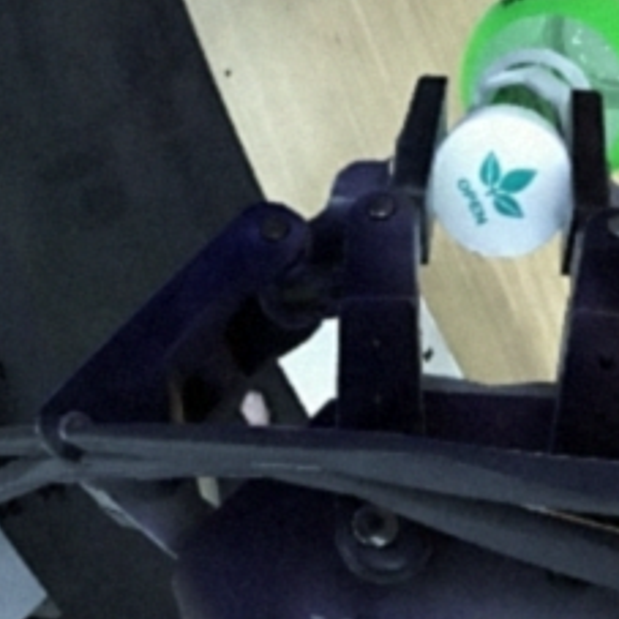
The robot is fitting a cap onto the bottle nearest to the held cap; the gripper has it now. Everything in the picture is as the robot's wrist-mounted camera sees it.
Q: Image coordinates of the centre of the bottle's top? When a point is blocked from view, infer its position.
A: [513, 126]
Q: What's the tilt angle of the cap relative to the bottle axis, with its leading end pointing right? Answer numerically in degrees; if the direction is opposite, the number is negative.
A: -14.5
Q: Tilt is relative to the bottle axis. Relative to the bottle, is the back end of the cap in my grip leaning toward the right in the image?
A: Yes
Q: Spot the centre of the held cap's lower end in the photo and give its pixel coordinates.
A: [503, 170]
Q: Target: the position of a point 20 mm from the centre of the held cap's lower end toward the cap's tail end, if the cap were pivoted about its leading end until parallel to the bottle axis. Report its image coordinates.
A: [477, 197]
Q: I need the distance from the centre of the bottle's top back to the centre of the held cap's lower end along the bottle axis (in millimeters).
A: 8.3 mm
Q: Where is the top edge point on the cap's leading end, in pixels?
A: [502, 104]
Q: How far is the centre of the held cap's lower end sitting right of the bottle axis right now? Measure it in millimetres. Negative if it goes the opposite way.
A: -0.3
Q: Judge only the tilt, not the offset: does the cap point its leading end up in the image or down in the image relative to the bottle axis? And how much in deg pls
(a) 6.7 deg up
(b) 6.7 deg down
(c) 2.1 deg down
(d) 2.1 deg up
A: b
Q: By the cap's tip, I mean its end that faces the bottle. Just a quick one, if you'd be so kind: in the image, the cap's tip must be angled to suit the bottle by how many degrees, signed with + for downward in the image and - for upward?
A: -6.7°
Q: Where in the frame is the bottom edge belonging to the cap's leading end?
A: [505, 234]
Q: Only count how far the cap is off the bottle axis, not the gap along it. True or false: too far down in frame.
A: True
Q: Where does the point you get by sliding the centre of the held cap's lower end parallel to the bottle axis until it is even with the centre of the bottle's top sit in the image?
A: [513, 160]
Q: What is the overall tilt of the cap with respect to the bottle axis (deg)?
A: 16.1 deg
